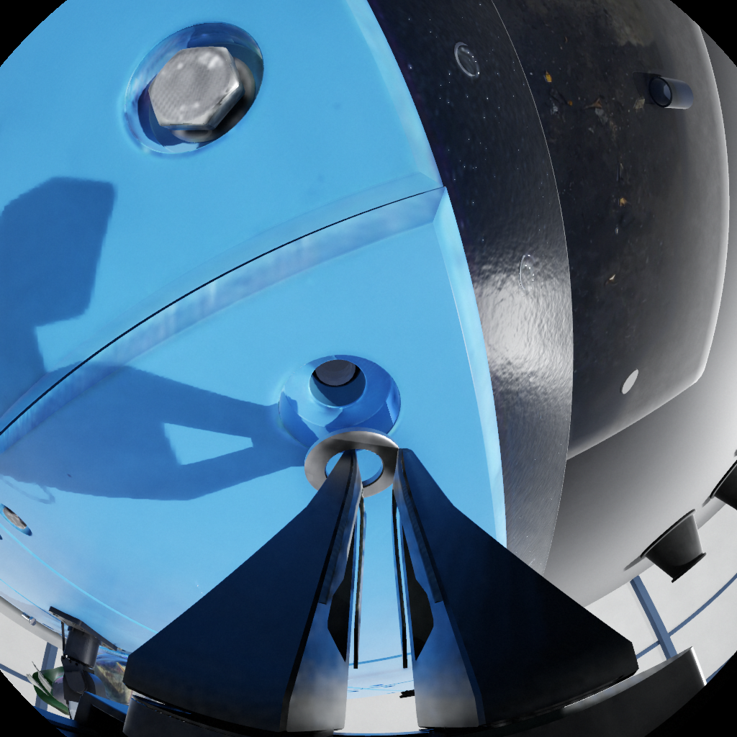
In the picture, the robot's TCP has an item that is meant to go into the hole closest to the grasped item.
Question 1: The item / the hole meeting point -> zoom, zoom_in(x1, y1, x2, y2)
zoom_in(240, 330, 460, 550)
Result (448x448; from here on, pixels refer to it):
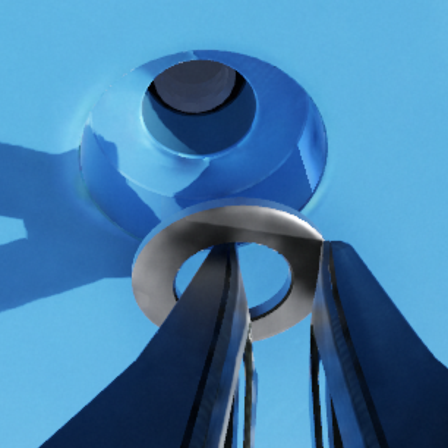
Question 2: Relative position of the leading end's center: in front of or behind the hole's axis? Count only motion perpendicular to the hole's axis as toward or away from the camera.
Behind
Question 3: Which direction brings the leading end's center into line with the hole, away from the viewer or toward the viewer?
Toward
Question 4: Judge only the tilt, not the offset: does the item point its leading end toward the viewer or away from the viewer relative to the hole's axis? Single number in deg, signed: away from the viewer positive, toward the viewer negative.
1
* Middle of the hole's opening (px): (204, 162)
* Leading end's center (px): (231, 272)
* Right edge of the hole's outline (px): (327, 148)
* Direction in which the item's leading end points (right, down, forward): [-0.13, -0.48, 0.87]
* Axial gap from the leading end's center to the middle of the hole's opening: 16 mm
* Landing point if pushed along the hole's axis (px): (223, 204)
